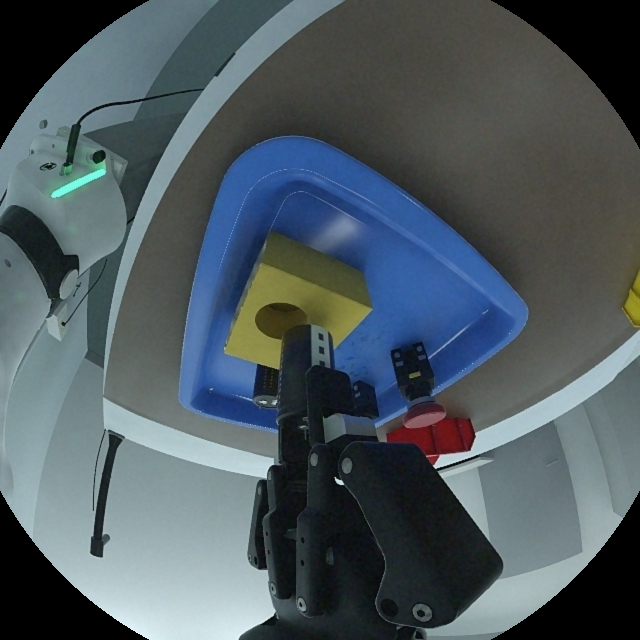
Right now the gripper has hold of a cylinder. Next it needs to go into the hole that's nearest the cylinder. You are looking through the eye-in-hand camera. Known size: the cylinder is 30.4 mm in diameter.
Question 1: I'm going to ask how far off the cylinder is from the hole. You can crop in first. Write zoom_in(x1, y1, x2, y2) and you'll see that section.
zoom_in(210, 290, 390, 470)
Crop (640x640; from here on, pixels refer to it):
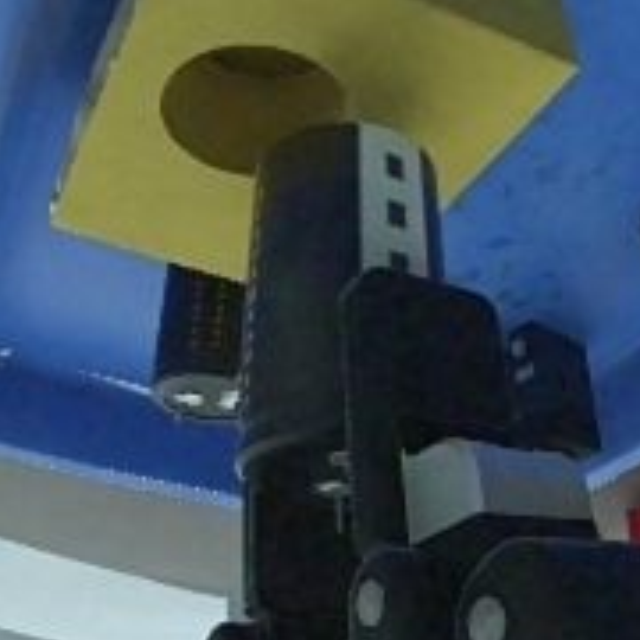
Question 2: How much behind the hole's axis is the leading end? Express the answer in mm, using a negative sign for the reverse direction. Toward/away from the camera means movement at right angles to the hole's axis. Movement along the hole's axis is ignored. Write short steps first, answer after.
Leading end at (346, 179), hole at (255, 116)
Gap along the axis ≈ 12.3 mm
Pushed straight in, it lands at (346, 125)
Its miss has a component of 3.6 px away from the viewer
Scale that way ≈ 3.85 px/mm
Offset = 3.6 / 3.85 = 0.9 mm
Final answer: +0.9
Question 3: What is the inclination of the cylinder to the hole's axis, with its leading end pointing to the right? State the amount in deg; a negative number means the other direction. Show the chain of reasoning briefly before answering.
Leading end at (346, 179)
50 mm back along its center line: (347, 464)
If it were straight, that would be at (344, 464)
The difference has a component of 2.5 px to the right
At about 7.38 px/mm, that's 2.5 / 7.38 = 0.3 mm
Its rear end leans asin(0.3 / 50) = 0° that way
Final answer: 0
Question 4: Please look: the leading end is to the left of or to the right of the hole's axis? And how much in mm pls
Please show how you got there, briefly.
Leading end at (346, 179), hole at (255, 116)
Gap along the axis ≈ 12.3 mm
Pushed straight in, it lands at (346, 125)
Its miss has a component of 91.4 px to the right
Scale that way ≈ 5.7 px/mm
Offset = 91.4 / 5.7 = 16.0 mm
Final answer: right, 16.0 mm
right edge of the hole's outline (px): (352, 121)
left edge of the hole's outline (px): (160, 110)
